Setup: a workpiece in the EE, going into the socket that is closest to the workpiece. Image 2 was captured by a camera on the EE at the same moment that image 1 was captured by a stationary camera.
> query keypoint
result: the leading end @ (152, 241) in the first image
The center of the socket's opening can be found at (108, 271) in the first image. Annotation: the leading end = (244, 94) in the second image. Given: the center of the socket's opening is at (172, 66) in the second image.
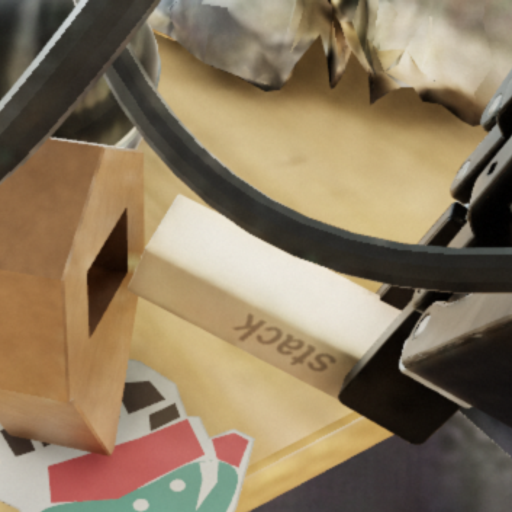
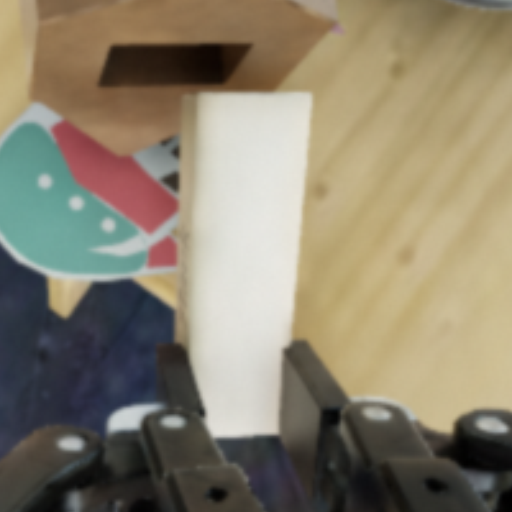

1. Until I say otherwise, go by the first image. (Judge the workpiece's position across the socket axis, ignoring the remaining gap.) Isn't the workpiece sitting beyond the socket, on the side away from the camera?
Yes

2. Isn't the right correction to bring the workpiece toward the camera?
Yes

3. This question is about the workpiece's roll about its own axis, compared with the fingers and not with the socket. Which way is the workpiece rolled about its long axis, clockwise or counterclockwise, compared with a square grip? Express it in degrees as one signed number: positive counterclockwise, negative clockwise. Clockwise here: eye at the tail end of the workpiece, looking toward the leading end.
-6

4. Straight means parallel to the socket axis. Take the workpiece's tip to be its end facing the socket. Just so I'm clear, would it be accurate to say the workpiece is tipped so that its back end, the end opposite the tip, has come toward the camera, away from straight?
No

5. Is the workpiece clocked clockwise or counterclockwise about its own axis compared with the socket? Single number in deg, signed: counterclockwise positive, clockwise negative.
3

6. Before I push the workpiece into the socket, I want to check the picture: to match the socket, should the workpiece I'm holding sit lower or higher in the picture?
lower

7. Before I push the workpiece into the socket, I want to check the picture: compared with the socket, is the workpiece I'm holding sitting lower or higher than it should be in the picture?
higher

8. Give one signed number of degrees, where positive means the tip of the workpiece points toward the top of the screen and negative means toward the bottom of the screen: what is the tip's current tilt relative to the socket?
18

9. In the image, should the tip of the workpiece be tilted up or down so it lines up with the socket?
down
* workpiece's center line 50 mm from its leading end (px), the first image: (344, 339)
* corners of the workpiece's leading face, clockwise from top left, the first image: (179, 192), (160, 233), (125, 290), (144, 248)
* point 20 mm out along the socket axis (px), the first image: (192, 286)
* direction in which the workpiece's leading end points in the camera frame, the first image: [-0.88, -0.46, 0.10]
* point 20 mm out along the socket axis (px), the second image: (181, 164)
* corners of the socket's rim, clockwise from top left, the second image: (110, 44), (254, 43), (224, 84), (96, 87)
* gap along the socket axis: 6.0 mm
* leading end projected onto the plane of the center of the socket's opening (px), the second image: (242, 64)
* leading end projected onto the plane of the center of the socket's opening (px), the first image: (128, 237)

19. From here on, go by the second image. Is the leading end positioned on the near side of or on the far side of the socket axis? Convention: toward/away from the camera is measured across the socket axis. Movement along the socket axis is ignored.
far side

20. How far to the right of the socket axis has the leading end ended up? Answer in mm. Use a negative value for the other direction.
14.2
